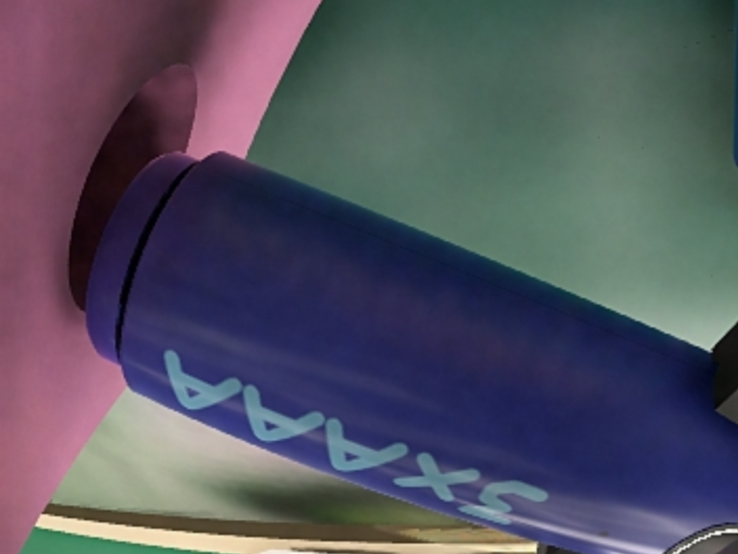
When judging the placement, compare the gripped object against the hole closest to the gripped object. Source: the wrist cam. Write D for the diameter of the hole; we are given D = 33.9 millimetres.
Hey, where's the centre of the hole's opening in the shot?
(135, 188)
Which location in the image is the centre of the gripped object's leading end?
(127, 248)
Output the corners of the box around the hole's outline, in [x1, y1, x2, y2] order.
[68, 63, 197, 312]
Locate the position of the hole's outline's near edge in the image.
(93, 161)
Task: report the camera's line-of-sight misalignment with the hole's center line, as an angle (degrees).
69 degrees
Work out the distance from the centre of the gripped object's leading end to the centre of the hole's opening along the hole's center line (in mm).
2.7 mm
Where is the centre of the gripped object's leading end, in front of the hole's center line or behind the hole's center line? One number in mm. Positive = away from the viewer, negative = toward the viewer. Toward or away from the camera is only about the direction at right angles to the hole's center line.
-0.9
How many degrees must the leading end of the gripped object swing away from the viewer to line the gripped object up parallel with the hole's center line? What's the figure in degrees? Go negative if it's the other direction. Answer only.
-1
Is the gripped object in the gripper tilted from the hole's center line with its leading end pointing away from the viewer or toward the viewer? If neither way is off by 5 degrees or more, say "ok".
ok
